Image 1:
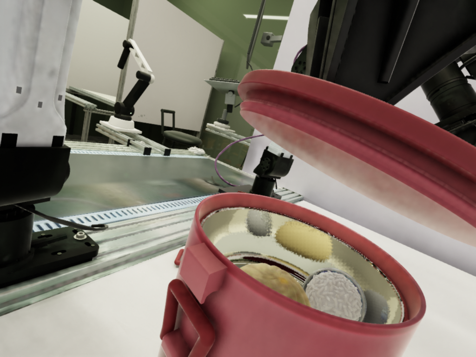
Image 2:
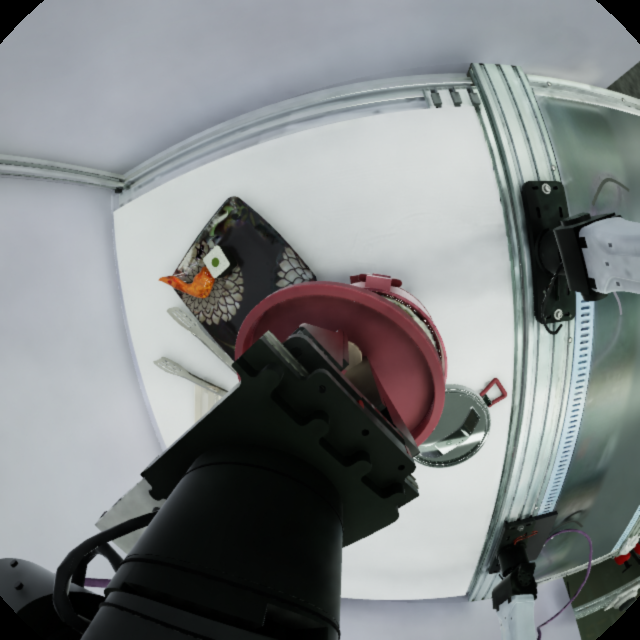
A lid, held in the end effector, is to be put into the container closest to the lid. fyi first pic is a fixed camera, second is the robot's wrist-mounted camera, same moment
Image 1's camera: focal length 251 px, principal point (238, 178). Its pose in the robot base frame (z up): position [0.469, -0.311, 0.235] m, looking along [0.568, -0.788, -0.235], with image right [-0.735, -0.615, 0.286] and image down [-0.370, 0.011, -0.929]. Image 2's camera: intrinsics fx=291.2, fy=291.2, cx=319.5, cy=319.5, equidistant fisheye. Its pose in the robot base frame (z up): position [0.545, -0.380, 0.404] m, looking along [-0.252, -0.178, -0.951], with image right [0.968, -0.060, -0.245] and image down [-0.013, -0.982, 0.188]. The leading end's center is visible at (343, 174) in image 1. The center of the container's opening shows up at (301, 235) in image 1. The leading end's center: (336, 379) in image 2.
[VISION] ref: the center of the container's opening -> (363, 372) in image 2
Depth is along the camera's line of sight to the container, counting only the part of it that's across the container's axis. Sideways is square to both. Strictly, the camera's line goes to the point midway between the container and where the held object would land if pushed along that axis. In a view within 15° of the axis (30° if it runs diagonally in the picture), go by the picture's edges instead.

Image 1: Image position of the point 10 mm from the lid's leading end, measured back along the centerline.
(353, 159)
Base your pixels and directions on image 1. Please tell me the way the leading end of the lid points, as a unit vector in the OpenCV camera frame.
[-0.51, 0.85, 0.12]
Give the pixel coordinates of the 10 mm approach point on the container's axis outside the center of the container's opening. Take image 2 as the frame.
(362, 377)
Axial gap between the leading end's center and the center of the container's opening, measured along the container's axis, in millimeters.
48.9 mm
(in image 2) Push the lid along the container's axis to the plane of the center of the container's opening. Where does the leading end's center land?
(347, 357)
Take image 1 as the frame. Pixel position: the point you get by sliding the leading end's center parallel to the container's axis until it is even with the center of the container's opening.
(311, 251)
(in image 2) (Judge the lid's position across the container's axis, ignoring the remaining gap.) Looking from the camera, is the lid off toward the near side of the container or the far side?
Near side
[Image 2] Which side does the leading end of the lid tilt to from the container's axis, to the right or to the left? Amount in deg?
2° right
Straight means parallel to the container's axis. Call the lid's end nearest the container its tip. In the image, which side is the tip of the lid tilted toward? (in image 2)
Right
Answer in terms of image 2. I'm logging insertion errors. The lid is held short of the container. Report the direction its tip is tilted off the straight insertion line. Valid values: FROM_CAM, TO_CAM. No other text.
TO_CAM
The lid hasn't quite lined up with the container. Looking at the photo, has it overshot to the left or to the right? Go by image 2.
It has overshot to the left.
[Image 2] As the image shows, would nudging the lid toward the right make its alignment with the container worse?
No
